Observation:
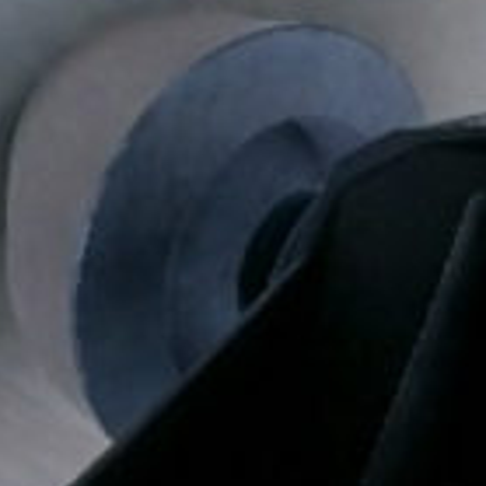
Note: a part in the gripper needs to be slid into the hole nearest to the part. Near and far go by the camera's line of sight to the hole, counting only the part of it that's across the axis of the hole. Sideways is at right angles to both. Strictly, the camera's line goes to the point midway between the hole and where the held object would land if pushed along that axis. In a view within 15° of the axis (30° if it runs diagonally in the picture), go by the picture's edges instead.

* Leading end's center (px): (300, 268)
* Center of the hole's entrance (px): (298, 272)
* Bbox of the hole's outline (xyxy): [163, 115, 398, 417]
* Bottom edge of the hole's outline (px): (239, 416)
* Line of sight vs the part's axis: 54 degrees
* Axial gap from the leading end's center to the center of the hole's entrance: 5 mm
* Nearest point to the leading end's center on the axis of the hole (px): (315, 279)
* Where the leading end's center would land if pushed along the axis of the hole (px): (283, 261)
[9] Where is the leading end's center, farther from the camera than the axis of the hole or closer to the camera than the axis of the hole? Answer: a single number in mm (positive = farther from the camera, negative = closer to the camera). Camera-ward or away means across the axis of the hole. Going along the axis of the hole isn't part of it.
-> -5
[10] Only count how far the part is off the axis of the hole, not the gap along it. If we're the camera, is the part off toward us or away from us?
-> toward us
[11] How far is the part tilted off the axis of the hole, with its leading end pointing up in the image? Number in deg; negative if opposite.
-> 1
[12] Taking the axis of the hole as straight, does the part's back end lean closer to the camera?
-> No
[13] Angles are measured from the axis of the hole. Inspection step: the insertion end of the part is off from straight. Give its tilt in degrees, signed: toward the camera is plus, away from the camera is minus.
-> 6°
